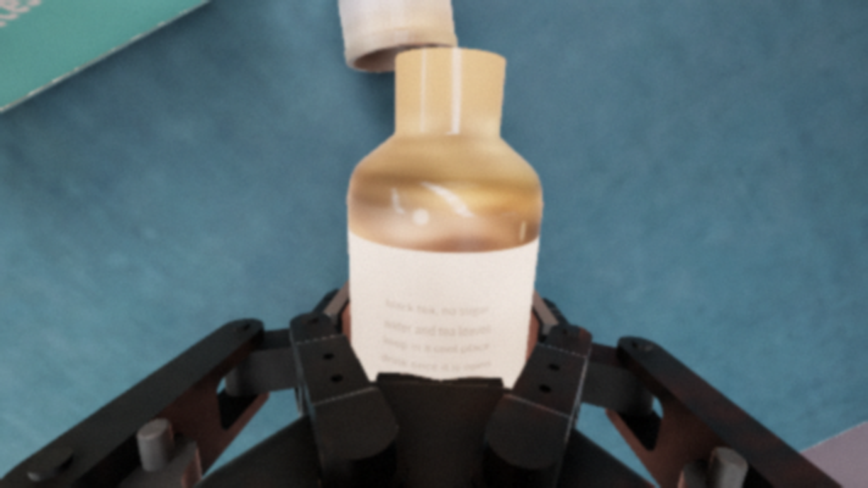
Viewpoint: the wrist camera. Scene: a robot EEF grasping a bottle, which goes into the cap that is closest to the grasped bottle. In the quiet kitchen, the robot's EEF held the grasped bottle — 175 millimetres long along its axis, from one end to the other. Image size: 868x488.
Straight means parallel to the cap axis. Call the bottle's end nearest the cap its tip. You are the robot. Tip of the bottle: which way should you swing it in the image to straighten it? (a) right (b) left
b

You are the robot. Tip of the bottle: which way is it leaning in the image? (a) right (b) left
a

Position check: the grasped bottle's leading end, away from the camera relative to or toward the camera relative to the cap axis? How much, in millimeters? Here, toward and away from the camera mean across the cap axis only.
Unclear from this view: somewhere between 29.0 mm toward and 18.0 mm toward. I'd look again from closer, or from another side.

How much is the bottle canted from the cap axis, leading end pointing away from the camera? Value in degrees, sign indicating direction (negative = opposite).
-1

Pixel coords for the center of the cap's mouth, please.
(402, 59)

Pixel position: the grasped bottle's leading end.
(450, 60)

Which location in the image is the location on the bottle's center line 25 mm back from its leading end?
(446, 143)

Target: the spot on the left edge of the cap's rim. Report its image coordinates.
(353, 66)

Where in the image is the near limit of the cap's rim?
(397, 46)

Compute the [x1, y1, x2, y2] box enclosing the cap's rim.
[353, 44, 451, 70]

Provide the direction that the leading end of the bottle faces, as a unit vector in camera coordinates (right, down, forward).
[0.04, -0.95, -0.30]

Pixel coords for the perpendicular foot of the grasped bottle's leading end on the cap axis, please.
(405, 80)

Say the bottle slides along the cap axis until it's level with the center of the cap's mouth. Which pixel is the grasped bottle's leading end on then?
(447, 34)
